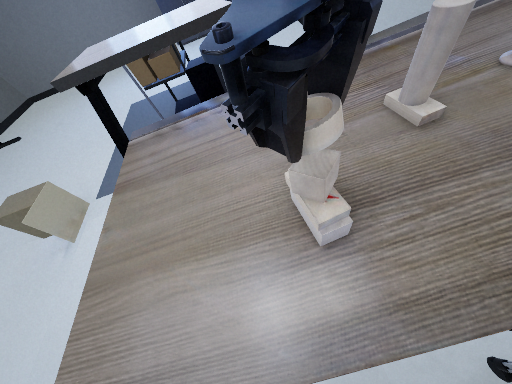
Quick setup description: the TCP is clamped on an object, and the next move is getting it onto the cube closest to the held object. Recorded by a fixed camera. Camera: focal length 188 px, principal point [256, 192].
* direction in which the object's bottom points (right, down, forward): [0.41, 0.63, 0.66]

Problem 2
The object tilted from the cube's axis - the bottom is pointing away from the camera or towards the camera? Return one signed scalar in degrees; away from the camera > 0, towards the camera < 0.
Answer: -6

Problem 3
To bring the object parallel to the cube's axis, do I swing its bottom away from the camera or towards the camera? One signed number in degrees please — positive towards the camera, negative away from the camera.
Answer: -6
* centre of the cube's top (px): [314, 160]
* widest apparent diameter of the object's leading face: 70 px
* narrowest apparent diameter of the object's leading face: 36 px
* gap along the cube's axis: 26 mm
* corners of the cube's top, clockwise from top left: [304, 143], [341, 150], [325, 181], [287, 169]
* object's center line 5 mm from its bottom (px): [306, 127]
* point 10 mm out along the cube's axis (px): [314, 150]

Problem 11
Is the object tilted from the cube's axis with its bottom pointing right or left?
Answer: right

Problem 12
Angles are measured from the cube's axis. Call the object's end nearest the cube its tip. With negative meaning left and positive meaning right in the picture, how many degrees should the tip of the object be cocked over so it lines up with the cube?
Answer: -11°
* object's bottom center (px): [308, 134]
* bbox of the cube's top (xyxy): [287, 143, 341, 181]
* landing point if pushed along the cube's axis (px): [309, 161]
